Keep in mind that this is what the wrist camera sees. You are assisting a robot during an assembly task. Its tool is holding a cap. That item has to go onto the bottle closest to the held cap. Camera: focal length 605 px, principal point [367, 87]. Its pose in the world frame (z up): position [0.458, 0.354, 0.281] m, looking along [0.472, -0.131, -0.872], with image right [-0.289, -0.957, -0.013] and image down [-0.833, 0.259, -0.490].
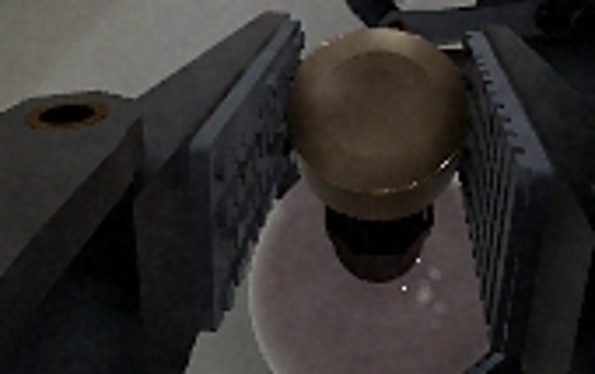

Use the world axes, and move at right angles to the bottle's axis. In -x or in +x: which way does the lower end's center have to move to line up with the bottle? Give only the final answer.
-x
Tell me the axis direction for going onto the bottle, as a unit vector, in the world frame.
[0.00, 0.00, -1.00]
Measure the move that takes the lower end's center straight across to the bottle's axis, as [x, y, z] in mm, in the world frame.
[-3.0, 0.6, 0.0]
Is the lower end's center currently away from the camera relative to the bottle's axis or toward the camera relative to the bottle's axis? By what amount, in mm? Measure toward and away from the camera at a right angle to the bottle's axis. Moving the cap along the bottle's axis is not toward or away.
3.0 mm away
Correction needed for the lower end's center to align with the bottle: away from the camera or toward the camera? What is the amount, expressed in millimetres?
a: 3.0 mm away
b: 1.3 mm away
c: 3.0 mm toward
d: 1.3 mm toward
c
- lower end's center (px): [377, 141]
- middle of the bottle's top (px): [378, 200]
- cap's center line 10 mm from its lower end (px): [377, 115]
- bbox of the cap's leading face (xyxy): [294, 70, 460, 222]
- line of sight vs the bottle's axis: 19°
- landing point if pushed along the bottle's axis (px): [377, 186]
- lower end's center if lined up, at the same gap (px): [379, 157]
